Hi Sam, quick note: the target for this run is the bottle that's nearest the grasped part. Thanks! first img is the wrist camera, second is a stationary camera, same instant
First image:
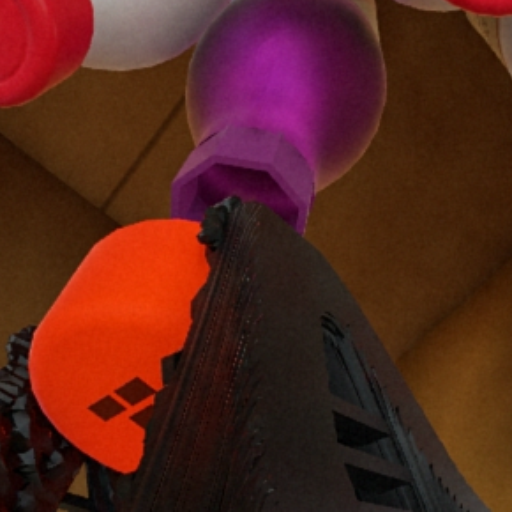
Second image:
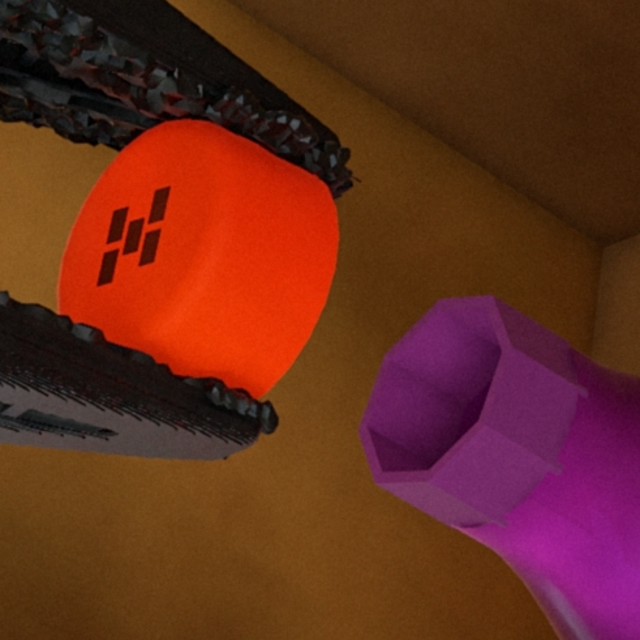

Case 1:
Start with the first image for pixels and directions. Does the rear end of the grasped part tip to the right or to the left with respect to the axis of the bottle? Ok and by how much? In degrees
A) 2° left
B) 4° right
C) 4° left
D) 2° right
D
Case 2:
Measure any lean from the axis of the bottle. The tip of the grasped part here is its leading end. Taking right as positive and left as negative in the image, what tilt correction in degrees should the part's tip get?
2°
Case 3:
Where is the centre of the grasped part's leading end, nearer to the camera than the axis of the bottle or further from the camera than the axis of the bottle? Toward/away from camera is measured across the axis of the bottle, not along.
nearer
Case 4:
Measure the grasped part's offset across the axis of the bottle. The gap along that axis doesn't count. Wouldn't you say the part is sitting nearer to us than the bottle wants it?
Yes
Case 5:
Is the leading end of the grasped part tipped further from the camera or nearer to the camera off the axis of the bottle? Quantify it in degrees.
4° further
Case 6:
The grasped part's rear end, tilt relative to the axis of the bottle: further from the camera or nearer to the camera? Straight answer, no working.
nearer
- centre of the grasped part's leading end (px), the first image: (187, 323)
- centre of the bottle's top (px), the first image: (236, 219)
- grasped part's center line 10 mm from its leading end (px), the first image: (165, 378)
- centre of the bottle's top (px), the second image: (433, 389)
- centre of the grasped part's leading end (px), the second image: (246, 292)
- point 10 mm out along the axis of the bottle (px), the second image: (369, 350)
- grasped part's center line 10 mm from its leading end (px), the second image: (176, 257)
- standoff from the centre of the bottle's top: 0.029 m
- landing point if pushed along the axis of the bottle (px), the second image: (439, 407)
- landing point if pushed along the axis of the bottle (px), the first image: (238, 203)
